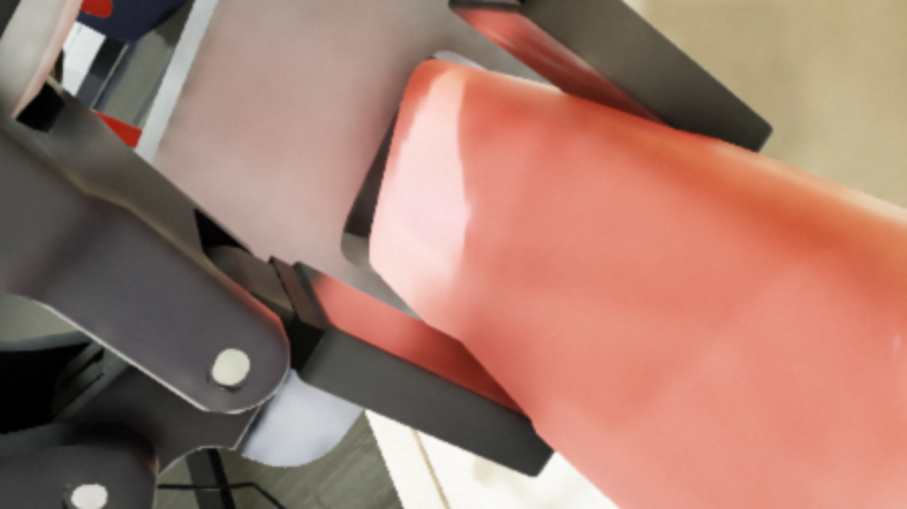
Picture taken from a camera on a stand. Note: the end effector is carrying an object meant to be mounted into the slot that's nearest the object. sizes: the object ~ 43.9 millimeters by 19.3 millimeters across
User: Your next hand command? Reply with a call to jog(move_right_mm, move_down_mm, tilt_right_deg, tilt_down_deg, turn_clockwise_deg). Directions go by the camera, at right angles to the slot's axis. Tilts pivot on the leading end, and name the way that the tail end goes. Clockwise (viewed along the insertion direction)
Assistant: jog(0.1, 0.2, 0, 1, 13)
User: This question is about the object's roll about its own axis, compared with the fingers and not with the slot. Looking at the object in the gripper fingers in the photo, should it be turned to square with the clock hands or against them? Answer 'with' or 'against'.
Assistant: with
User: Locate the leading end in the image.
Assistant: (429, 173)
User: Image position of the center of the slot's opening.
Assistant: (424, 171)
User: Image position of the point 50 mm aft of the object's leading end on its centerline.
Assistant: (566, 255)
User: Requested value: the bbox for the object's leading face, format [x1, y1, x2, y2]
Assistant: [360, 52, 499, 280]
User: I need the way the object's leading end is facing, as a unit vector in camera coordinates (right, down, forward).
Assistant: [-0.33, -0.32, 0.89]
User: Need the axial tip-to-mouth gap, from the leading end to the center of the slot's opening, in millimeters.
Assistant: 2.8 mm
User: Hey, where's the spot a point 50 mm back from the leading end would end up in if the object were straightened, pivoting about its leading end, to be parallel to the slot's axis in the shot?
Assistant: (564, 261)
